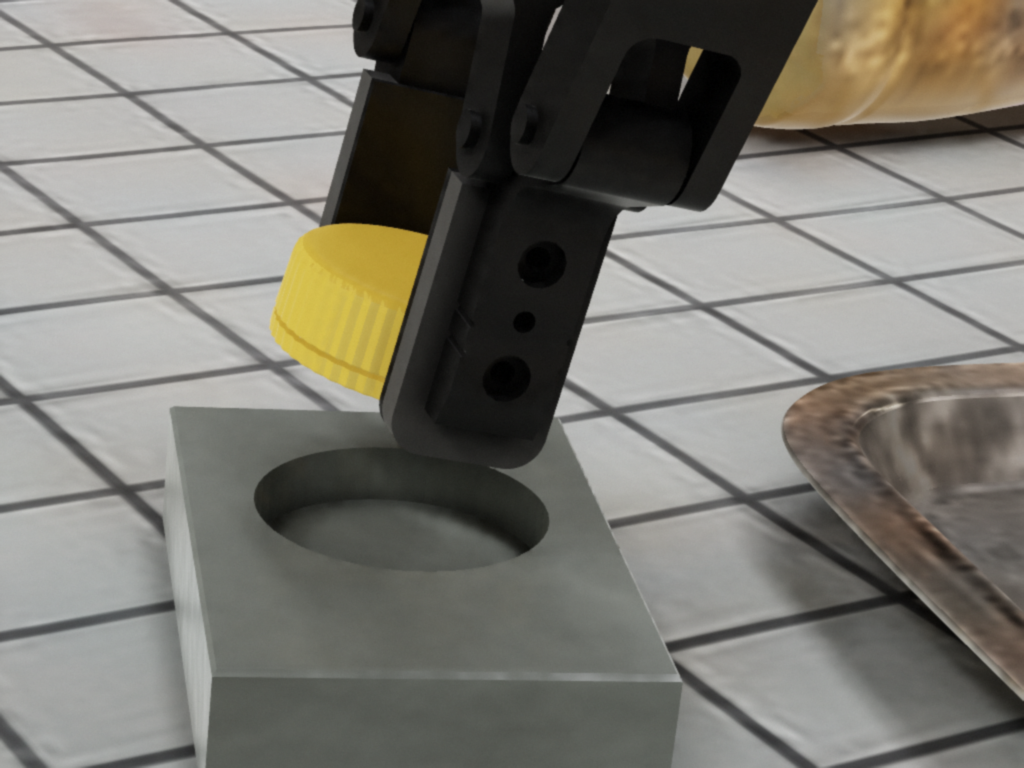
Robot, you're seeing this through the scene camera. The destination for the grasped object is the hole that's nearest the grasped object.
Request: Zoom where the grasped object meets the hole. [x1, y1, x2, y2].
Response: [50, 178, 640, 768]
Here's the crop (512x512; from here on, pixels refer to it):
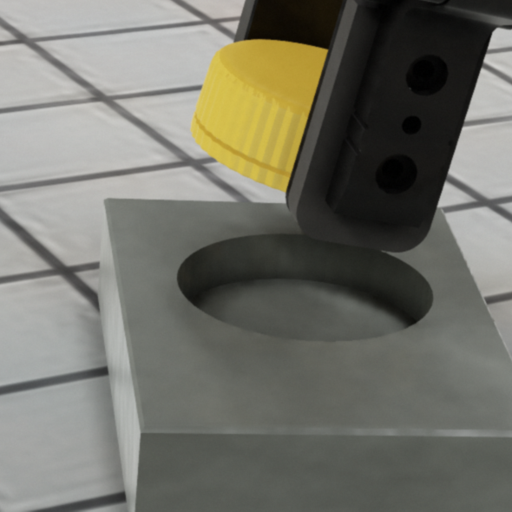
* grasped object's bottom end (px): (308, 159)
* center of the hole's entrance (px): (305, 285)
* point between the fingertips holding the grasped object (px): (322, 147)
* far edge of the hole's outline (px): (310, 235)
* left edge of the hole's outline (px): (177, 273)
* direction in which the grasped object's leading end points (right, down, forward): [-0.28, 0.91, 0.30]
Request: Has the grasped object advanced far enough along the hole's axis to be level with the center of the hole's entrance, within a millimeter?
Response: no
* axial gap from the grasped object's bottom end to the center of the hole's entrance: 19.1 mm
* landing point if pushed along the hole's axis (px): (298, 267)
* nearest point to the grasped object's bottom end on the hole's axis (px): (316, 175)
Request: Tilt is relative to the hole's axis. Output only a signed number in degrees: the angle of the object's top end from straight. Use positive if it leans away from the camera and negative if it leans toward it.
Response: 3
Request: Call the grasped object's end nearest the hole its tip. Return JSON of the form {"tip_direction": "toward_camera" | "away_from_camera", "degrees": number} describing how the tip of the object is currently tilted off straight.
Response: {"tip_direction": "toward_camera", "degrees": 3}
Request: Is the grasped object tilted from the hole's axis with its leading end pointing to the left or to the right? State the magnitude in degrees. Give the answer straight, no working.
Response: left, 10 degrees
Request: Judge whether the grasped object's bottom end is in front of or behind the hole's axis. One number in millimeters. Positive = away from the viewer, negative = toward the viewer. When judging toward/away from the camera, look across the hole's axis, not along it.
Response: +6.8
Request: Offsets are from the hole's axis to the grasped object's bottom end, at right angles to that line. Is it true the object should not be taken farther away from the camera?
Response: Yes
